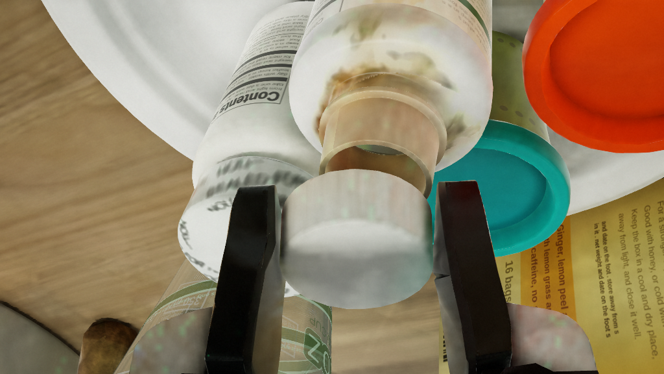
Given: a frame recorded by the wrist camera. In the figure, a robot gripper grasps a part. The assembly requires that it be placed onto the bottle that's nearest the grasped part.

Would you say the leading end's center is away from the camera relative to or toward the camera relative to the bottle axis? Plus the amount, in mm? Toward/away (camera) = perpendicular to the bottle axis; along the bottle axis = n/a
Away, 2 mm

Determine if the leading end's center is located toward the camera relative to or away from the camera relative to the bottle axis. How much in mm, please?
Away, 2 mm

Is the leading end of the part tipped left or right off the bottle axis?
Left

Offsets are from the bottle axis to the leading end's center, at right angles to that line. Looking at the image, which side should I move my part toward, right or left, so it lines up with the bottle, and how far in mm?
Right, 2 mm

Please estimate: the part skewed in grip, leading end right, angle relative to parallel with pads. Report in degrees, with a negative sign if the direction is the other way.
1
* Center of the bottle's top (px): (374, 181)
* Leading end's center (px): (356, 218)
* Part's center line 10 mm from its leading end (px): (356, 263)
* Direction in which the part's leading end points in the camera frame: [0.03, -0.75, 0.66]
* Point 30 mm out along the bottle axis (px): (349, 320)
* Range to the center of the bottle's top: 12.6 cm
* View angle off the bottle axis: 48°
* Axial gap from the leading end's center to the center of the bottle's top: 8 mm
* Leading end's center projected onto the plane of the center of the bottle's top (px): (362, 186)
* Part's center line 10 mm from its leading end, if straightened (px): (347, 263)
